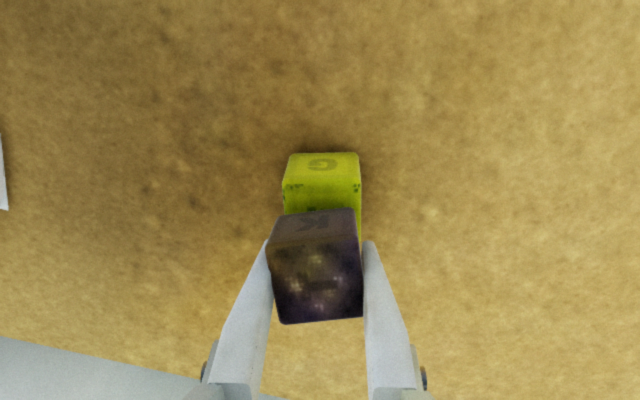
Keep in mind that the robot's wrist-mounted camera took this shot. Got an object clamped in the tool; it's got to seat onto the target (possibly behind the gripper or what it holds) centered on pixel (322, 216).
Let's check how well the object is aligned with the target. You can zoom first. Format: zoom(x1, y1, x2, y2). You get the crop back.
zoom(210, 120, 430, 340)
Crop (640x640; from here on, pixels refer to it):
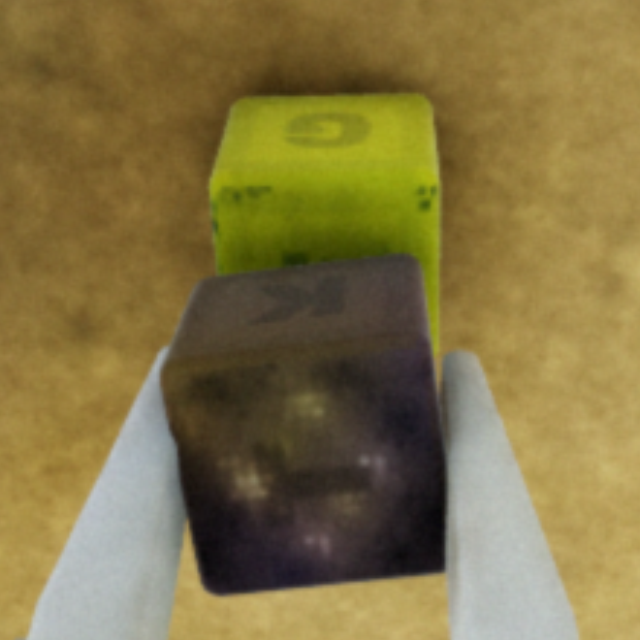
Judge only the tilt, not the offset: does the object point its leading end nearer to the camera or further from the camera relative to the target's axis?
further
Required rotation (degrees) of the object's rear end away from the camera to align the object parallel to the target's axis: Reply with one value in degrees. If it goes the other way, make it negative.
+10.4
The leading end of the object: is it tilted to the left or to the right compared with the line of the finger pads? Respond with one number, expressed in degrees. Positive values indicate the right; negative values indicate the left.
+0.4
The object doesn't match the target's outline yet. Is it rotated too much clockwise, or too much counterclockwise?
It's rotated too much counterclockwise.
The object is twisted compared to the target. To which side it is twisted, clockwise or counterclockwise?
Counterclockwise
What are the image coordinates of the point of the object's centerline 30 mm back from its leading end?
(312, 453)
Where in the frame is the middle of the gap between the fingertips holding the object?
(318, 388)
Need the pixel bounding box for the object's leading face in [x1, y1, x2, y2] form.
[194, 247, 443, 473]
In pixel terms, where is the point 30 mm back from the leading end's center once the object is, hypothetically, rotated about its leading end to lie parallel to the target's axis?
(312, 486)
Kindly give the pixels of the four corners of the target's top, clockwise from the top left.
(209, 183), (436, 179), (435, 368), (227, 370)
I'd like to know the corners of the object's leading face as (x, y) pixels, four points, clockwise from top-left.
(194, 275), (417, 247), (443, 449), (231, 473)
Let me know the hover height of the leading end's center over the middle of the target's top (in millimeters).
5.4 mm
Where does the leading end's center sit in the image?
(321, 364)
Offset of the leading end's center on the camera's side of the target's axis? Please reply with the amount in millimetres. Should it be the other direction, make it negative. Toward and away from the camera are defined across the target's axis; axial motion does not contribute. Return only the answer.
-12.9
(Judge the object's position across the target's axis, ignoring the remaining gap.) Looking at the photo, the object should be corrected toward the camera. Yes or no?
Yes
